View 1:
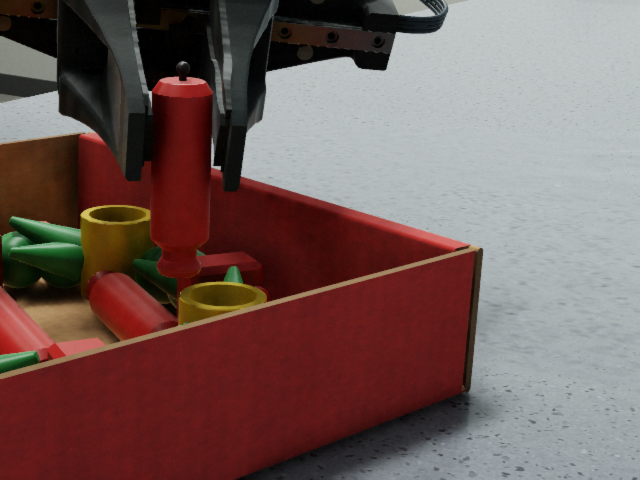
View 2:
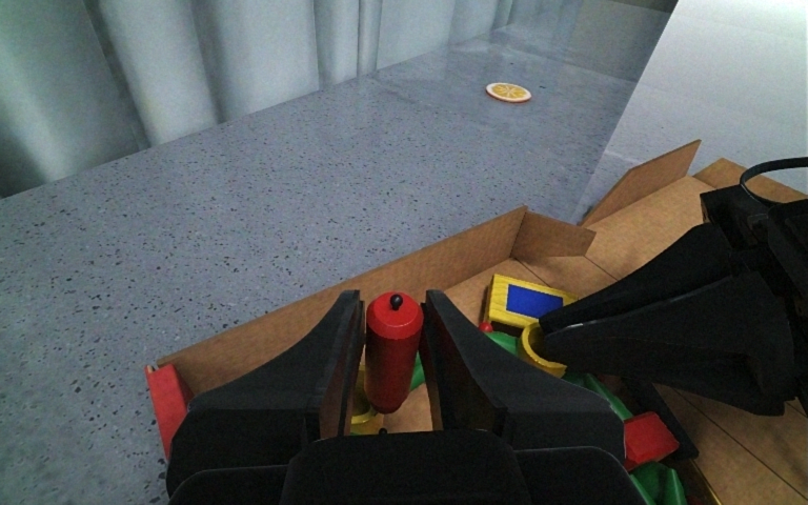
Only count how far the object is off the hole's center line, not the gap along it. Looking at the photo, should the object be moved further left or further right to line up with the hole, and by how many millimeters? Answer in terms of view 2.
Further left, 11.7 mm

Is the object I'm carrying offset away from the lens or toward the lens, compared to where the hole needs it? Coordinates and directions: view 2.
It's offset toward the lens.

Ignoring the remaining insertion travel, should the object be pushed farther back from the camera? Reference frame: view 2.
Yes.

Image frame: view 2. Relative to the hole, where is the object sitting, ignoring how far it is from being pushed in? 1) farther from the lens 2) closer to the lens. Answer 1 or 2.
2
